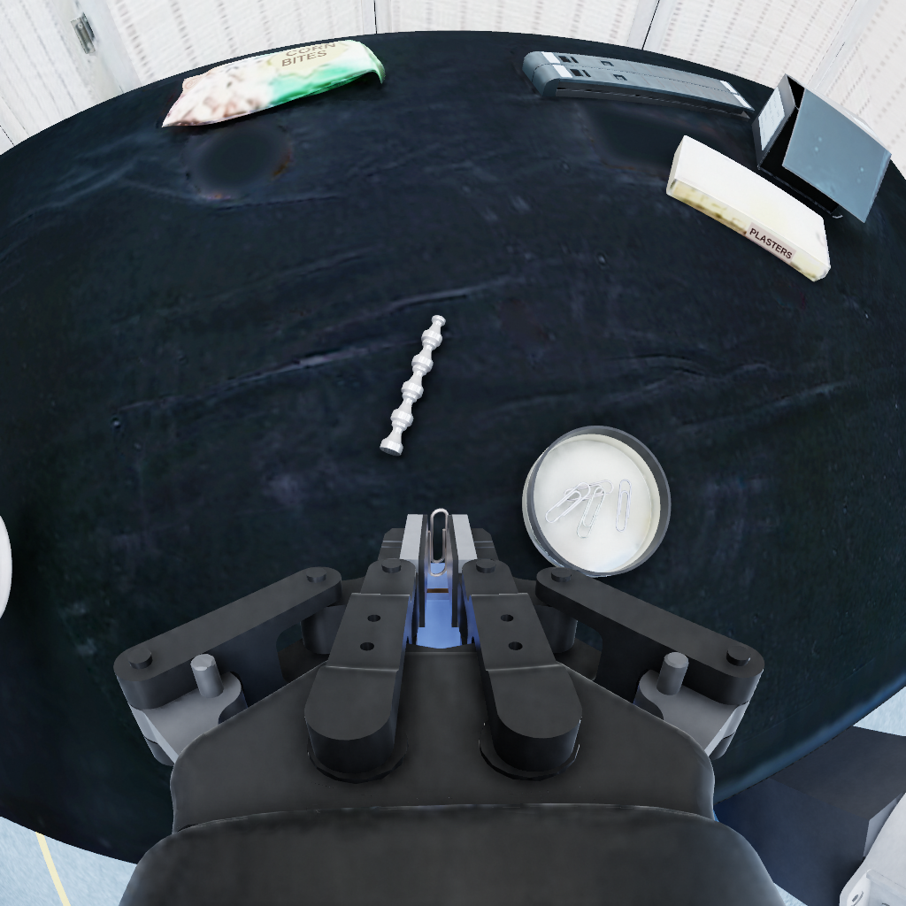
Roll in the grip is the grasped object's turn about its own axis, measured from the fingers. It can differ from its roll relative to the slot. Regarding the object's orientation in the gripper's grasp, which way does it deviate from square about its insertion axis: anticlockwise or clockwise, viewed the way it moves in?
Anticlockwise
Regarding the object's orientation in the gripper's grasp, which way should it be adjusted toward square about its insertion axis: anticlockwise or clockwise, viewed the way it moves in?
Clockwise
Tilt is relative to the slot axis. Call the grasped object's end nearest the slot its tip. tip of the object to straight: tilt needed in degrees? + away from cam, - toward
-10°
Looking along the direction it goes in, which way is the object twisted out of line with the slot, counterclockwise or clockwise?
It's twisted 20° counterclockwise out of line.
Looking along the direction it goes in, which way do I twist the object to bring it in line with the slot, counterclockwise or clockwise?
Twist it 20° clockwise.
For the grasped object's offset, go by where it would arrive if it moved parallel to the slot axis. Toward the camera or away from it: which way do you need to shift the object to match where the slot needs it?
Away
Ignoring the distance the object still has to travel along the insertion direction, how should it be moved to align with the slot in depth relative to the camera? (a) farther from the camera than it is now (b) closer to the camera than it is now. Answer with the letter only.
a
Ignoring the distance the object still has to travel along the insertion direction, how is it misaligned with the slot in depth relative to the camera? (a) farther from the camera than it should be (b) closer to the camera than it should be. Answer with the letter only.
b
